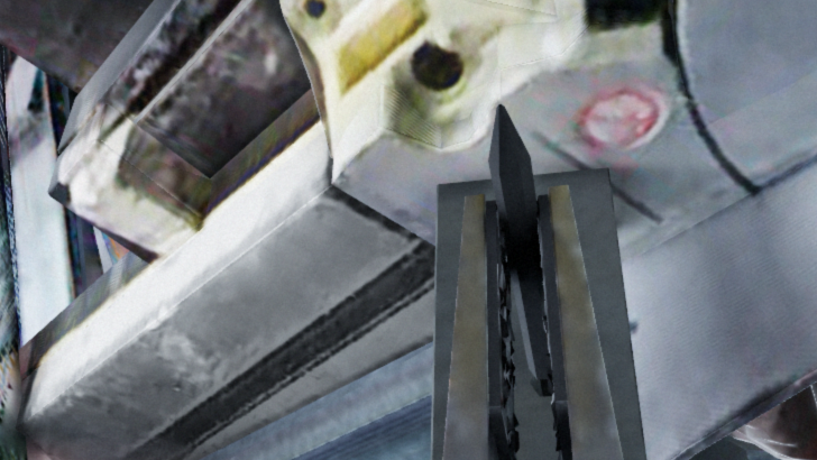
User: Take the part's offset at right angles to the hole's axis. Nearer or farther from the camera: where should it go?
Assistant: farther
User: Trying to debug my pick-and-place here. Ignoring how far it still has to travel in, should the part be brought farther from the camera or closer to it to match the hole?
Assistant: Farther
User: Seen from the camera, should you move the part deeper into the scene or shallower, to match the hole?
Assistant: Deeper
